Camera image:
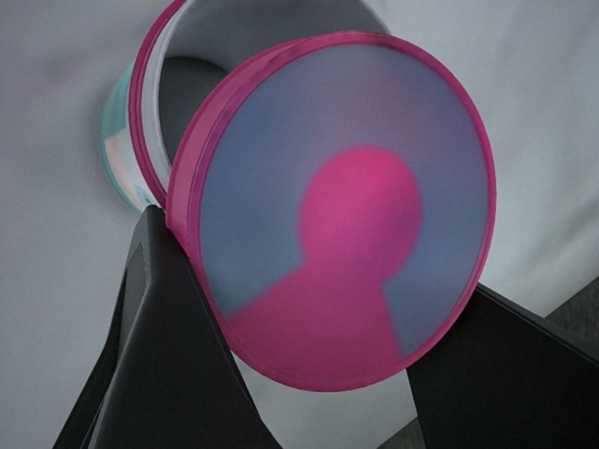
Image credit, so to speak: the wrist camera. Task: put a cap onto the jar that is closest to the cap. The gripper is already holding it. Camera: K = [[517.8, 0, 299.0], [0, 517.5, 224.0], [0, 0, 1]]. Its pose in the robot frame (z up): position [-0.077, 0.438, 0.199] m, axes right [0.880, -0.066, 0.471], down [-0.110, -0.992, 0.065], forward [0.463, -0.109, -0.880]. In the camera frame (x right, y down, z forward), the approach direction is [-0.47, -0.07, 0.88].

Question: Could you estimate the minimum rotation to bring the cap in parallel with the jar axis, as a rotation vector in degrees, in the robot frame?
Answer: [-5, 2, 0]
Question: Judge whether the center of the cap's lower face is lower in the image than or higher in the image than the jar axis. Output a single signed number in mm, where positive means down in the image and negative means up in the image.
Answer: 22
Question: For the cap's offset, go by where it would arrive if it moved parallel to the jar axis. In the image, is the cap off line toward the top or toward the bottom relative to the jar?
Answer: Toward the bottom
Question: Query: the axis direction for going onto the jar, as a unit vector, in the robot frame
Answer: [0.00, 0.00, -1.00]
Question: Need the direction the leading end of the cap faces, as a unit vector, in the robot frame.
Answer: [0.03, 0.09, -1.00]
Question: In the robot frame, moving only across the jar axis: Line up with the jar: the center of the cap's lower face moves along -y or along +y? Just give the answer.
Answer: +y
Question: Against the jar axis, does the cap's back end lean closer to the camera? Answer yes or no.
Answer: Yes
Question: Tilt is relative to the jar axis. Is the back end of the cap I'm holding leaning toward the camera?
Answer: Yes.
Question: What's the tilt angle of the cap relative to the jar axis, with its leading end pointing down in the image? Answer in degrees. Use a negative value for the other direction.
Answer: -5
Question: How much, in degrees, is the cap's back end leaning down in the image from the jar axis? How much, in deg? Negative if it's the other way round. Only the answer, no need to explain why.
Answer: 5
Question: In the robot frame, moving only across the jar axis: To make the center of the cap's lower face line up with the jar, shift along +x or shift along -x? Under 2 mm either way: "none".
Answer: none
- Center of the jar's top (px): (301, 114)
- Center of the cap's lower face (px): (333, 211)
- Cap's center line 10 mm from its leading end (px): (357, 218)
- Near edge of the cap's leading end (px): (165, 233)
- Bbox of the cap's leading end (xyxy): [166, 36, 459, 370]
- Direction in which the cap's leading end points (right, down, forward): [-0.45, -0.16, 0.88]
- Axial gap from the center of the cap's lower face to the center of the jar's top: 10 mm
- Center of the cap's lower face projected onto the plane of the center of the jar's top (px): (309, 210)
